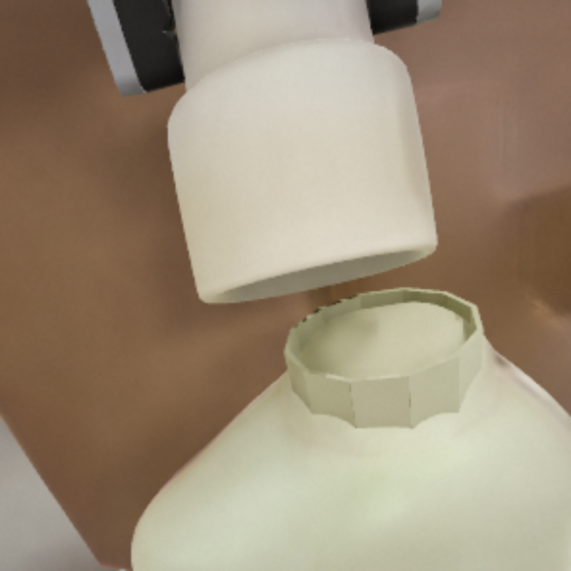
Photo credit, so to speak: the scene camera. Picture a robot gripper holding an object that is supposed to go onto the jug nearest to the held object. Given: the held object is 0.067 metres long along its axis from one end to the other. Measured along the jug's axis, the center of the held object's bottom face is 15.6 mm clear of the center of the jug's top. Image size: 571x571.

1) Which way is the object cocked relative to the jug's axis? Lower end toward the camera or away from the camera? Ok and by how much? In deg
24° toward
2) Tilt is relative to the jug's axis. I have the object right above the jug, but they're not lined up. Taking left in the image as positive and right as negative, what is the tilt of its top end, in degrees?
2°
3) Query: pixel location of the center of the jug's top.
(380, 329)
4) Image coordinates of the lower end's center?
(317, 279)
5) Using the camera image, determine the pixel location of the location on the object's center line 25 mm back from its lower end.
(296, 165)
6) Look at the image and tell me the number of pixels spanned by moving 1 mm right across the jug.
3.9
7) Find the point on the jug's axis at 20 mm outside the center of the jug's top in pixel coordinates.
(372, 249)
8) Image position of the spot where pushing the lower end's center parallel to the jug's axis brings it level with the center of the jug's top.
(327, 338)
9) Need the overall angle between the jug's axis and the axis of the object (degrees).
24
